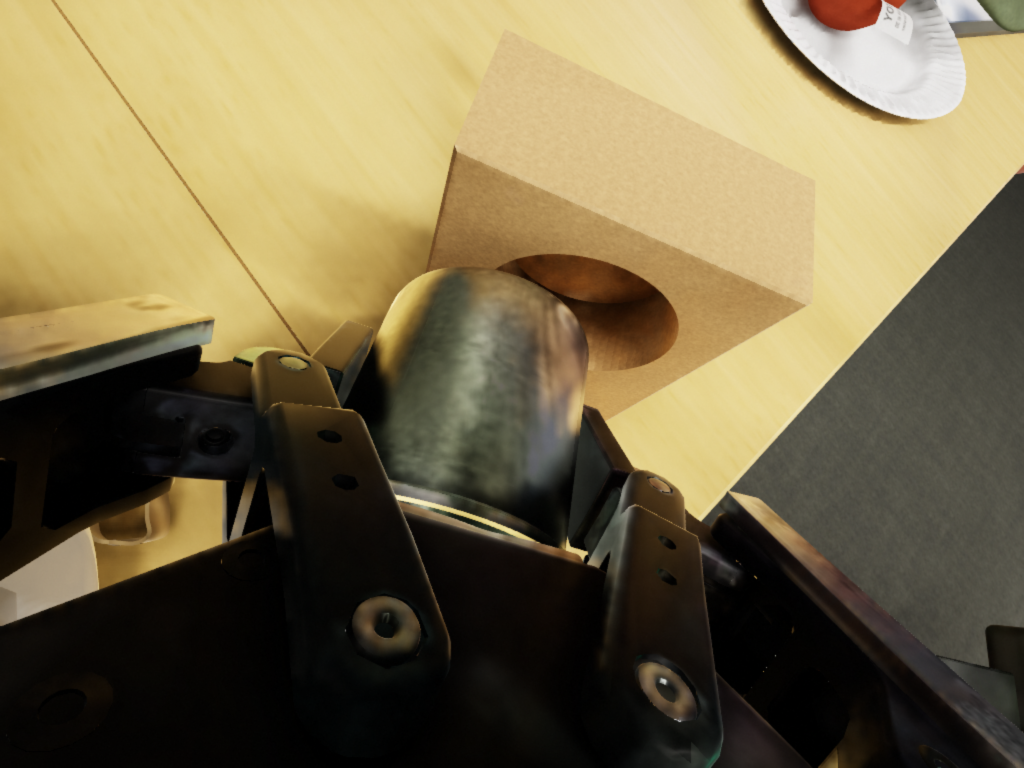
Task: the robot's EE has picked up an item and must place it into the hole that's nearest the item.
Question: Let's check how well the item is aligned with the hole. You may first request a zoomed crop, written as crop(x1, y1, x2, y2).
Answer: crop(240, 50, 810, 620)
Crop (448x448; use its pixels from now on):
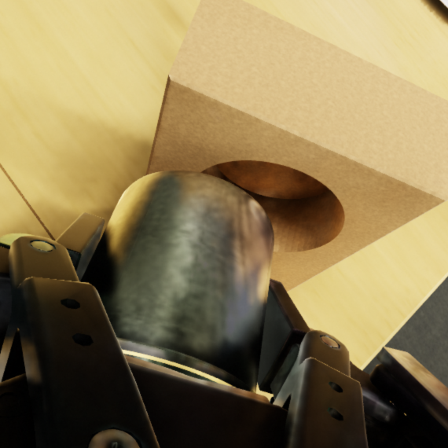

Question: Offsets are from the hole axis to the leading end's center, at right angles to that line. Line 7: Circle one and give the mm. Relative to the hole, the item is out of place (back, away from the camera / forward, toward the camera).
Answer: Forward, toward the camera, 1.7 mm

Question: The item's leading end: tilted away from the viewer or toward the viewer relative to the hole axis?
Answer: away

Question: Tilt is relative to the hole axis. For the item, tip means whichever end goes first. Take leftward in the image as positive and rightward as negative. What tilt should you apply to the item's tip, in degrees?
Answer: -2°

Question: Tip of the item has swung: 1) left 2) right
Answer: 1

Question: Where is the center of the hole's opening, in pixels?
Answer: [262, 213]

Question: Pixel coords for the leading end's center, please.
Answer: [197, 225]

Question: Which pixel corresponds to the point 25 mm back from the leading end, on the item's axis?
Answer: [179, 283]

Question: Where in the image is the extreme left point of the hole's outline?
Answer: [186, 192]

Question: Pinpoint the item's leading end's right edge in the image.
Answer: [272, 244]

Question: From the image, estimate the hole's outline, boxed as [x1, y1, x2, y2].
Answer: [187, 160, 344, 252]

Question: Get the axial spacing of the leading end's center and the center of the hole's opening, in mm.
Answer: 13.4

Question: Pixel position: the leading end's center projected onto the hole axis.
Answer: [255, 244]

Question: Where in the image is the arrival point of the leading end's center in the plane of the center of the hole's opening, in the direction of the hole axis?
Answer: [206, 195]

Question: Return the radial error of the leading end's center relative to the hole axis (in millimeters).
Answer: 22.5
